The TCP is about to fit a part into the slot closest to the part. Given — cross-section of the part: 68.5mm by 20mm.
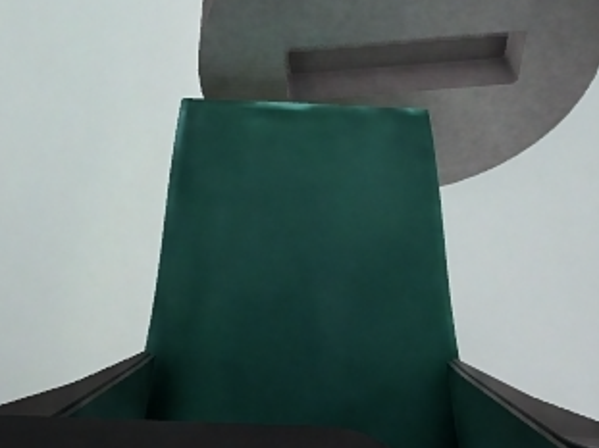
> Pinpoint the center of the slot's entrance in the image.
(405, 66)
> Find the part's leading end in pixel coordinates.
(303, 122)
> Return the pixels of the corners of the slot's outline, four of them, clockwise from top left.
(284, 49), (527, 30), (517, 83), (288, 101)
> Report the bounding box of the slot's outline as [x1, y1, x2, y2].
[284, 30, 527, 101]
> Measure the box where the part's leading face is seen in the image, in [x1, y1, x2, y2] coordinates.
[181, 96, 429, 147]
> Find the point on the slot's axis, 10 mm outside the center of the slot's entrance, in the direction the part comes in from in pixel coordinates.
(413, 92)
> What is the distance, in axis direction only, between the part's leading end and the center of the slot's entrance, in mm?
9.6 mm
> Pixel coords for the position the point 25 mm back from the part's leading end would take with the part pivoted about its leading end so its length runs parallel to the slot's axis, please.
(311, 200)
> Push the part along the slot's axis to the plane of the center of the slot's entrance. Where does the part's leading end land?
(300, 97)
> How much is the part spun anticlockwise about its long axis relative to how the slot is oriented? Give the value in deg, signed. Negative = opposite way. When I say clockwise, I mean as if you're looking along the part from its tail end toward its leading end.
-4
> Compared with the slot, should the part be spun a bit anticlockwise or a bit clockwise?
anticlockwise
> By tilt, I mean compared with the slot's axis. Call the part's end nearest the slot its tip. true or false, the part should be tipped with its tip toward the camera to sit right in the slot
false
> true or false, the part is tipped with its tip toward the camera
true
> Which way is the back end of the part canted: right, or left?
It's canted left.
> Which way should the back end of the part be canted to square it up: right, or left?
It should be canted right.
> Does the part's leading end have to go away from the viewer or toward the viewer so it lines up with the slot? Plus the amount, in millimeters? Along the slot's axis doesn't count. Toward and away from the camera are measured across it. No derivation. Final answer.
toward, 4.4 mm
